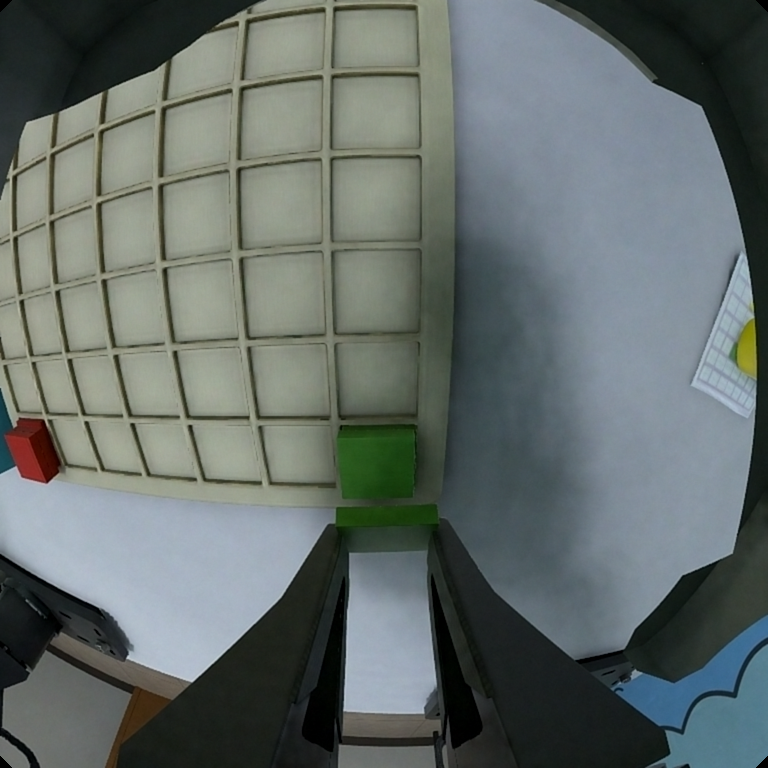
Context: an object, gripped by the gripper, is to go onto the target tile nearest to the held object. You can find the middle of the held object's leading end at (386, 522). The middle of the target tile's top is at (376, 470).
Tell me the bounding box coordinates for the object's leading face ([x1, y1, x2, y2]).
[335, 503, 437, 536]
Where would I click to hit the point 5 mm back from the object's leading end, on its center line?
(387, 539)
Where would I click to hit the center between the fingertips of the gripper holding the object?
(387, 533)
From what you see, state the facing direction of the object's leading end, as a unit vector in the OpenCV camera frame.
[-0.03, -0.75, 0.66]
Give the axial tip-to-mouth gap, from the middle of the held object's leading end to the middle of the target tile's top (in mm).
25.8 mm
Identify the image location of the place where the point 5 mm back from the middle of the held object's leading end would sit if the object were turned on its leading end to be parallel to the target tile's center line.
(387, 535)
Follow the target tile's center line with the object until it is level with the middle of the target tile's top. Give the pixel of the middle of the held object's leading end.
(385, 470)
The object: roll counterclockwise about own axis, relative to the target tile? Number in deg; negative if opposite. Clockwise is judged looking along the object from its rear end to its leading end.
0
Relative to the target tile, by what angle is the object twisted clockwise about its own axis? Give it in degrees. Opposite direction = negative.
0
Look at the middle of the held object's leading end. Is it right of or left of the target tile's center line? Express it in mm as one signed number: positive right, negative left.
2.8
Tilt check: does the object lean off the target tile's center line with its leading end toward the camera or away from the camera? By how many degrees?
toward, 28 degrees
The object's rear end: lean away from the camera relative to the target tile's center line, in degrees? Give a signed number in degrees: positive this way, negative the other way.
28
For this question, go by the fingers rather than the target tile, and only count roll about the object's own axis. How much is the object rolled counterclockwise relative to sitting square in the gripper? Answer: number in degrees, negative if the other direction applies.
0
